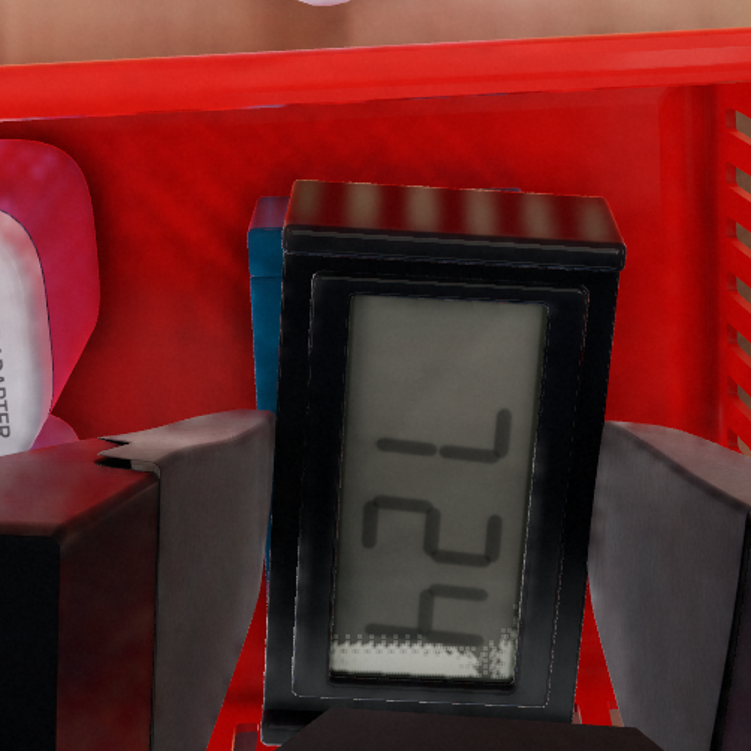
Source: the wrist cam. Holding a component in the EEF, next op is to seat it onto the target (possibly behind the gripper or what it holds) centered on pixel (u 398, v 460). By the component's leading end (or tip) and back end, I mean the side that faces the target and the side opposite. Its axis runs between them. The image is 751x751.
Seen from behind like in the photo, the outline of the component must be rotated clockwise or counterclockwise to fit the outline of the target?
counterclockwise
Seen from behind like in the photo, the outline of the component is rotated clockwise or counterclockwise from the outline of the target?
clockwise
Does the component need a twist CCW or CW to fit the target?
It needs a 5.3° twist CCW.
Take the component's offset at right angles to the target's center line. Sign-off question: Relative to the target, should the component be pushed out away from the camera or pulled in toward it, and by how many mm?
Out away from the camera, 8.4 mm
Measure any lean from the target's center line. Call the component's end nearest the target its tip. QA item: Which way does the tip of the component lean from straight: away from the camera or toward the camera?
The tip leans 3.3° toward the camera.
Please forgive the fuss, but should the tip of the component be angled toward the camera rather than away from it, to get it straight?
No
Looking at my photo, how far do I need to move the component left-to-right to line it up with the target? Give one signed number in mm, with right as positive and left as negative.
-4.0 mm
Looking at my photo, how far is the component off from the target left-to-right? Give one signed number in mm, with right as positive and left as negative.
+4.0 mm
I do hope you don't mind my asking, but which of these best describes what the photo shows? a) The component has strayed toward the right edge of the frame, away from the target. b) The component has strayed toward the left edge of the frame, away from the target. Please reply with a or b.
a
